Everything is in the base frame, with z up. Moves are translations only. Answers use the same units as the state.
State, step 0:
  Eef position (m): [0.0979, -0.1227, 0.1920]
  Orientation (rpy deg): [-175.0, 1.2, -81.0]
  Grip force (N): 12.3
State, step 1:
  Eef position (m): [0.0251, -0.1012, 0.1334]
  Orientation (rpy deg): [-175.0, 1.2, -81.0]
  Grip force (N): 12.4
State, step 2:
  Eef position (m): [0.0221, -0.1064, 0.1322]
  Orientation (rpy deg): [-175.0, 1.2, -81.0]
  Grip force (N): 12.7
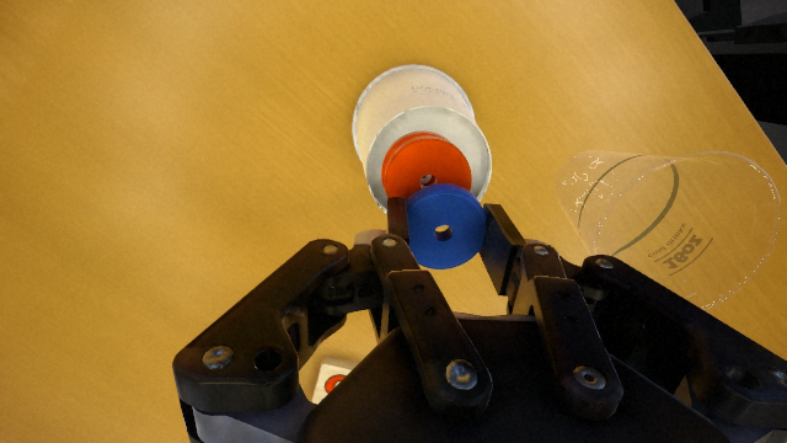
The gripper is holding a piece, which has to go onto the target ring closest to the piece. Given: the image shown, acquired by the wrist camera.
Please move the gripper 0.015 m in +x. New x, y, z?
[0.0371, -0.1064, 0.1322]

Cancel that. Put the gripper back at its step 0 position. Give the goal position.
[0.0979, -0.1227, 0.1920]
